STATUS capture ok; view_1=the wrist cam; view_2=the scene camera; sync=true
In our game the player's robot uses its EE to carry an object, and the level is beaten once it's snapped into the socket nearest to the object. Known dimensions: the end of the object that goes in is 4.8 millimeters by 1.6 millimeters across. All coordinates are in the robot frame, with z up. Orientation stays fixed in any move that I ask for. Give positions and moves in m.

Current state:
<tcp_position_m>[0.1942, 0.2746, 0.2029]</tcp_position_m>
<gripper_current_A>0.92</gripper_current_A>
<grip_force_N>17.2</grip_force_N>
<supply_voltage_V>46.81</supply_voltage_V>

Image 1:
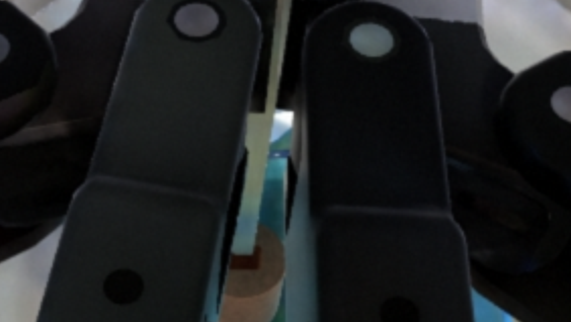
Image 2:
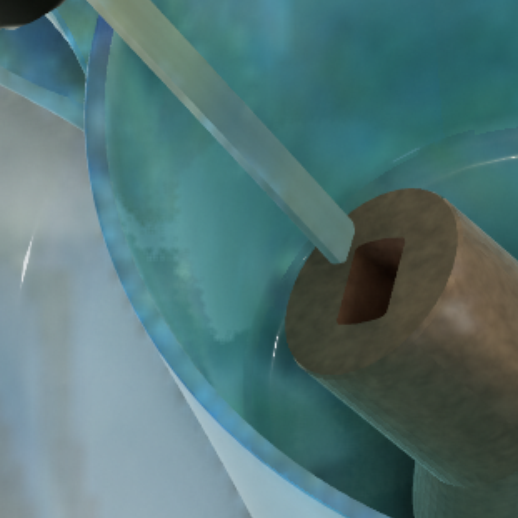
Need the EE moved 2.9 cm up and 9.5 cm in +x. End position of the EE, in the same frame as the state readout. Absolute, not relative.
[0.2892, 0.2746, 0.2319]
